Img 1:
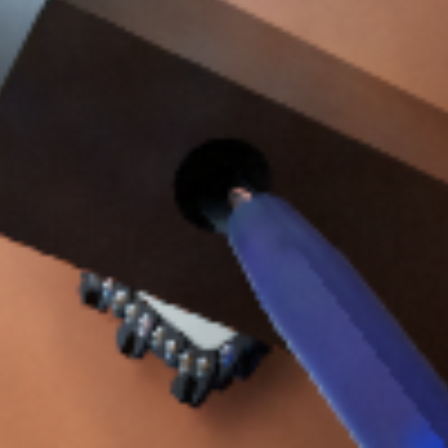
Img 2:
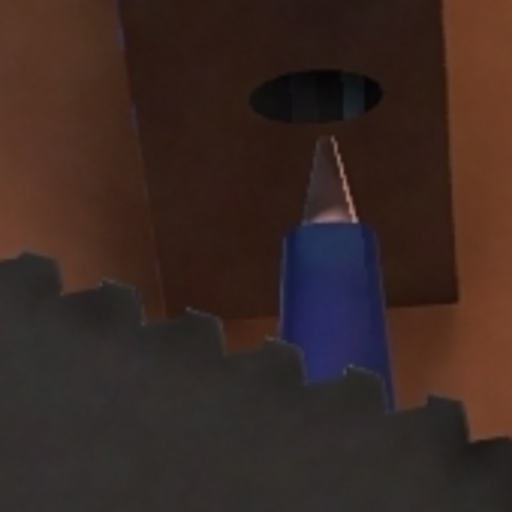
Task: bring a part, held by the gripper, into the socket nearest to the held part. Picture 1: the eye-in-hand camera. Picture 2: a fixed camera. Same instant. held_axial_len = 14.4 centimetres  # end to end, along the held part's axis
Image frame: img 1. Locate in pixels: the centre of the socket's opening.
(222,185)

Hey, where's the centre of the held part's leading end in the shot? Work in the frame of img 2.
(325,138)

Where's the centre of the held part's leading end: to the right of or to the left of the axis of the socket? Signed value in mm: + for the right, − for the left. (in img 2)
+0.5

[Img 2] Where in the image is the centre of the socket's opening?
(316,97)

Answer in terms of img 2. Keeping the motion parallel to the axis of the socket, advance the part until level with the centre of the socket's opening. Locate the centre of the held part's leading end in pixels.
(323,96)

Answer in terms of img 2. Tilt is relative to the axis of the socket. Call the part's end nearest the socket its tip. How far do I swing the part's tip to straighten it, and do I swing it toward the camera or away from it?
4°, away from the camera

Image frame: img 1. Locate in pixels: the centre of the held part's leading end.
(234,193)

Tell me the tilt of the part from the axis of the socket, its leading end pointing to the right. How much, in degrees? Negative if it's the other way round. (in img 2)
+1

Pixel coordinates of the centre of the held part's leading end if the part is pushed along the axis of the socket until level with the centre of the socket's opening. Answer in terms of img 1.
(225,180)

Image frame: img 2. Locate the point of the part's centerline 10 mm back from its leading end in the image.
(332,260)

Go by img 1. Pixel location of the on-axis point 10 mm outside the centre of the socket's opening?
(250,221)

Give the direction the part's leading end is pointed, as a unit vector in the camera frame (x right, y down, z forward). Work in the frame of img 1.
[-0.40, -0.50, 0.77]

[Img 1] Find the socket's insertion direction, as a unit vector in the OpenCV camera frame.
[-0.36, -0.46, 0.81]

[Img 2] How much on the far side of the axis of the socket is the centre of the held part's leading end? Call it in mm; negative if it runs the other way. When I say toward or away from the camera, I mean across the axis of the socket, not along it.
0.0

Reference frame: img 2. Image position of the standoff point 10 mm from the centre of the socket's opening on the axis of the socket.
(324,215)

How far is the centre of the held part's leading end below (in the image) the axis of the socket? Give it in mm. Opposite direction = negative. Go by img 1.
-0.5
